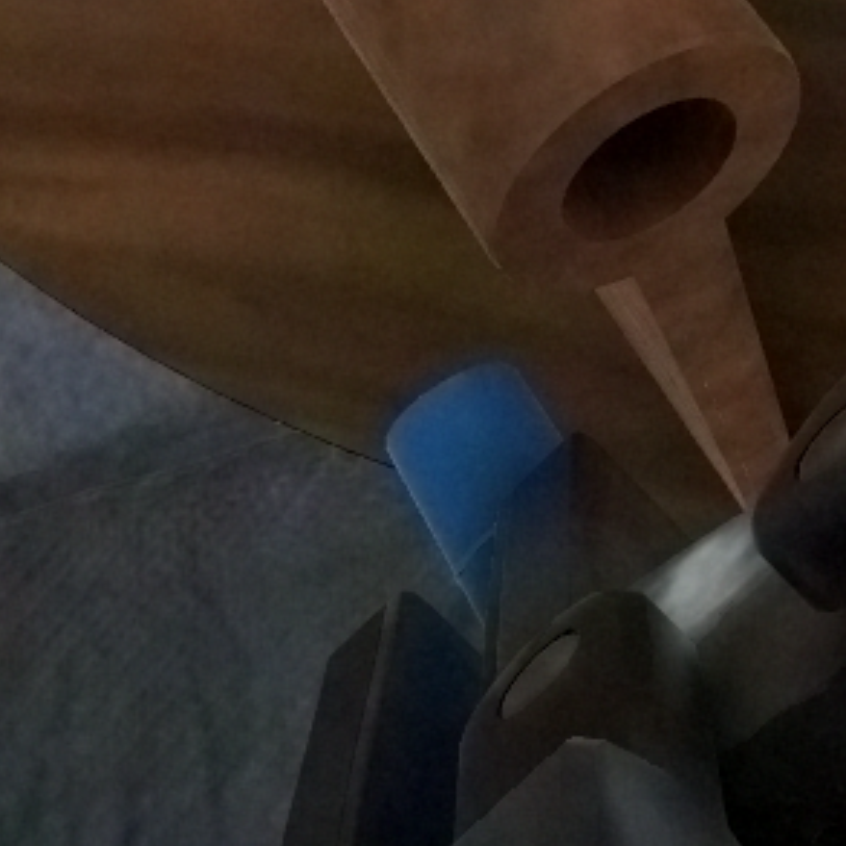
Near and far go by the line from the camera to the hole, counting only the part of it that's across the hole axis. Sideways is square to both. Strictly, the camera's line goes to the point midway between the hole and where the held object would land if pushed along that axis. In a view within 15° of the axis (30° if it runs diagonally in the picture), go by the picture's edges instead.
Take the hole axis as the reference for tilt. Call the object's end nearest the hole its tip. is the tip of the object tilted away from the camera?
no
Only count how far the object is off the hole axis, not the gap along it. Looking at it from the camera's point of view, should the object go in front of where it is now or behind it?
front
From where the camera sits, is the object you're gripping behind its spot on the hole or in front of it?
Behind
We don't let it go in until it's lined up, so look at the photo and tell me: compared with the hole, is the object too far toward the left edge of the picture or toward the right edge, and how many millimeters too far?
Toward the left edge, 19.7 mm
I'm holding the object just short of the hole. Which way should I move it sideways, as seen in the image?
Right.
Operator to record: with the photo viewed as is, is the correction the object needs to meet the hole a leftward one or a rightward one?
Rightward
